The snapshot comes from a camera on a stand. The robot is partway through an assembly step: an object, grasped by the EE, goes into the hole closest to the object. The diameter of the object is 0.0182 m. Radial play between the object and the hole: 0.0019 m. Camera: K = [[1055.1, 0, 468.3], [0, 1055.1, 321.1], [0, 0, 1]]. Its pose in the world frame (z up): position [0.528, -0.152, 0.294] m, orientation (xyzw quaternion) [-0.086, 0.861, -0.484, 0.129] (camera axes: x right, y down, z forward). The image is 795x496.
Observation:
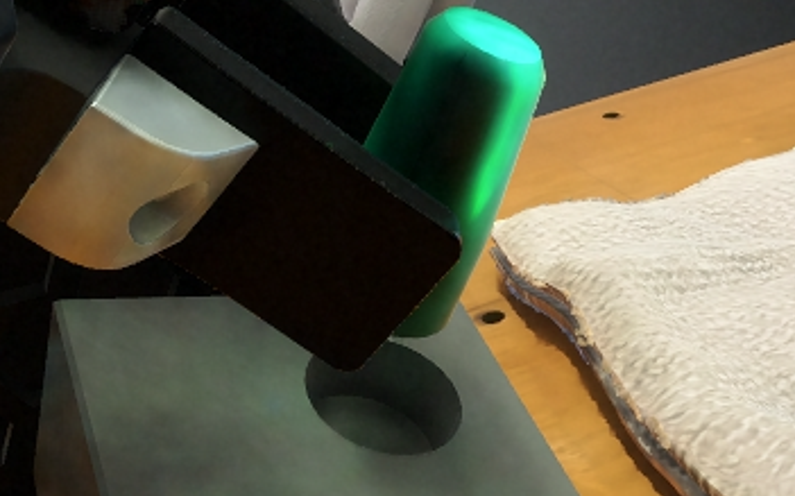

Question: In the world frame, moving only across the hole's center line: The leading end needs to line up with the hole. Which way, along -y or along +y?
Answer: -y

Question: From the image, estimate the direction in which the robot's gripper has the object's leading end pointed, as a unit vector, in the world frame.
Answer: [0.53, 0.03, -0.85]

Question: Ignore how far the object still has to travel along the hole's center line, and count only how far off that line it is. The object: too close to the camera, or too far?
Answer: Too close

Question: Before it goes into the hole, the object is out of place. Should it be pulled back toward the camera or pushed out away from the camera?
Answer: Pushed out

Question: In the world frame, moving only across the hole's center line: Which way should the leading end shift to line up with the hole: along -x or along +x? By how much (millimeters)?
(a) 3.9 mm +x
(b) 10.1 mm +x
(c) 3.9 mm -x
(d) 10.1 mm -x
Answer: c

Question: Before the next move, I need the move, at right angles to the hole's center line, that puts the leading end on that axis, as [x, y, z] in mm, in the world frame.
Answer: [-3.9, -2.3, -2.1]
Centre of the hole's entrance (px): [384, 393]
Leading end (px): [384, 287]
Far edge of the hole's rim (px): [401, 344]
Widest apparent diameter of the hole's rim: 164 px
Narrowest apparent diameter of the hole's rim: 109 px
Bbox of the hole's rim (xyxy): [305, 337, 462, 455]
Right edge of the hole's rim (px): [462, 421]
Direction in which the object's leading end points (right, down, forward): [-0.39, 0.73, 0.56]
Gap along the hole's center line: 17.3 mm
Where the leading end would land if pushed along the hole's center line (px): [348, 388]
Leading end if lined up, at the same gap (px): [422, 293]
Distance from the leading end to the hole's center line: 5.0 mm
